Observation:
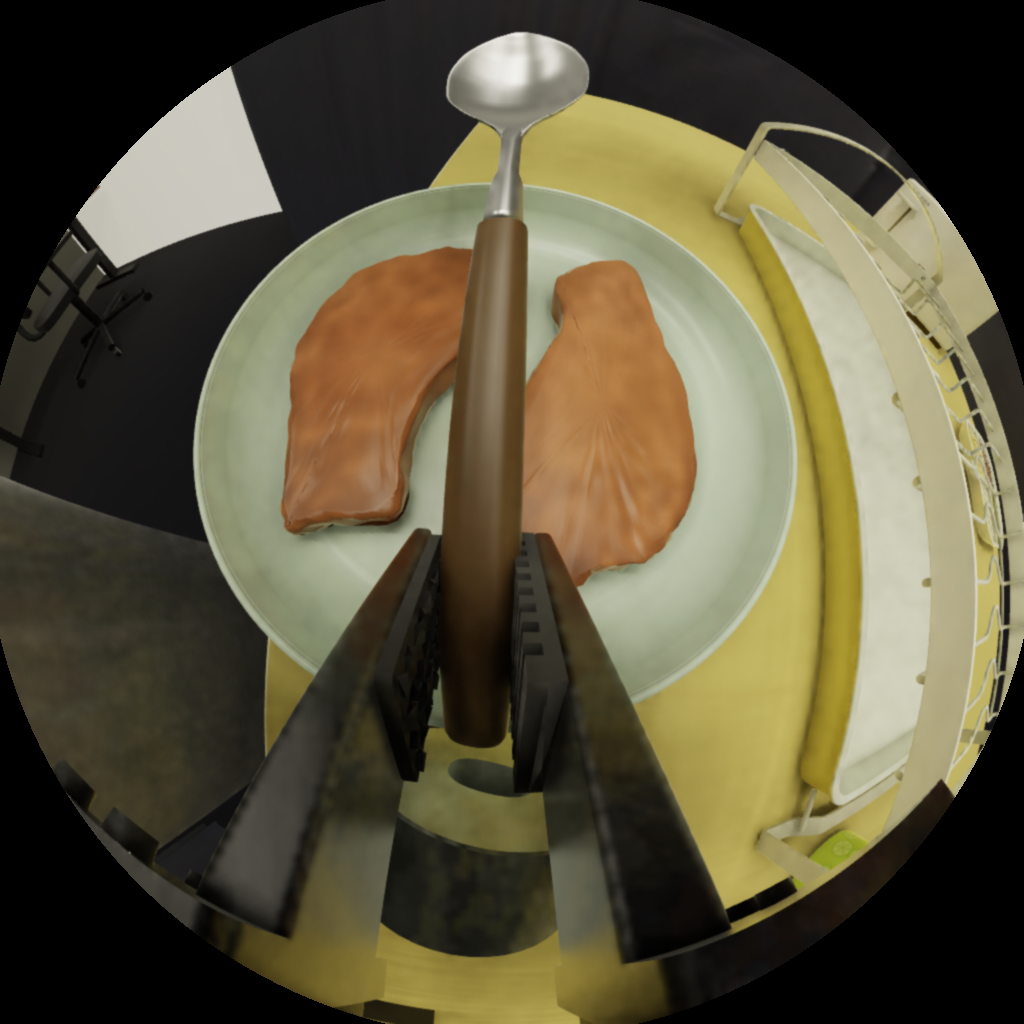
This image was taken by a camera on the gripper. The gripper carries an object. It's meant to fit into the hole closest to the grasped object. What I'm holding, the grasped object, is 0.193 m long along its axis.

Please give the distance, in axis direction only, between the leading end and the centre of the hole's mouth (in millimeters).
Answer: 8

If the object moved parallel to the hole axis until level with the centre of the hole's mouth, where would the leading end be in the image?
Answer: [468, 769]

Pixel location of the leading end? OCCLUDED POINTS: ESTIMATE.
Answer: [476, 738]

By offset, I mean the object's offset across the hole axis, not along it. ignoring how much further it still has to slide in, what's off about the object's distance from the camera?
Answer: it's too far

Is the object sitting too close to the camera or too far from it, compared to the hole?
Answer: Too far

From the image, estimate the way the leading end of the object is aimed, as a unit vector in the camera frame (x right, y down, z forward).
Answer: [-0.05, 0.99, 0.12]

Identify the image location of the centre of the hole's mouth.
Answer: [491, 776]

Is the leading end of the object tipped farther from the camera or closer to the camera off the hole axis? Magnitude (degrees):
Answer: 21 degrees farther

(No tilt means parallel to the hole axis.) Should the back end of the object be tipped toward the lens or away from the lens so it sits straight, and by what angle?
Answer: Away from the lens, 21°

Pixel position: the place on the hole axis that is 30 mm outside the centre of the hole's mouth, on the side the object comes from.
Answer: [523, 648]

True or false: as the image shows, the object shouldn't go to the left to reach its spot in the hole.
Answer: True

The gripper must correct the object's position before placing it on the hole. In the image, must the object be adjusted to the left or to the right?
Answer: To the right

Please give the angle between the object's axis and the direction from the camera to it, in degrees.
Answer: 47

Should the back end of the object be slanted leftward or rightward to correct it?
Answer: It should be slanted rightward.

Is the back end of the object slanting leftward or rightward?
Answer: It slants leftward.

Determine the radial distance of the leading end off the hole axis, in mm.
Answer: 5
